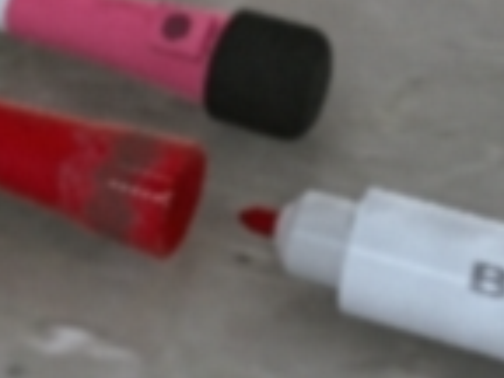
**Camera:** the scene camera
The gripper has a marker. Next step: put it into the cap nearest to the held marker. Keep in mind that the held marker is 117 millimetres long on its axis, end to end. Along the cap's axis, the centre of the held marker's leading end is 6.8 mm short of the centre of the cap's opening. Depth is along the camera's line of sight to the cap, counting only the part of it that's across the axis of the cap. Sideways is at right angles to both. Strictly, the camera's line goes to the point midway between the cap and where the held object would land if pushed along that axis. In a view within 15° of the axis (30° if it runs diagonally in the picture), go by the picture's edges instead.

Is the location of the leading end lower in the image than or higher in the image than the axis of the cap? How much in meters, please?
higher, 0.0006 m
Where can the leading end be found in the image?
(237, 214)
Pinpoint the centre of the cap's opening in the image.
(183, 202)
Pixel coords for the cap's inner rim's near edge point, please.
(168, 197)
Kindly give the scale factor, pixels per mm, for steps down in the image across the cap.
8.9
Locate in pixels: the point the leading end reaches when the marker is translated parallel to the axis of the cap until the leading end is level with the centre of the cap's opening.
(186, 197)
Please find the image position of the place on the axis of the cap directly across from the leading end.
(235, 219)
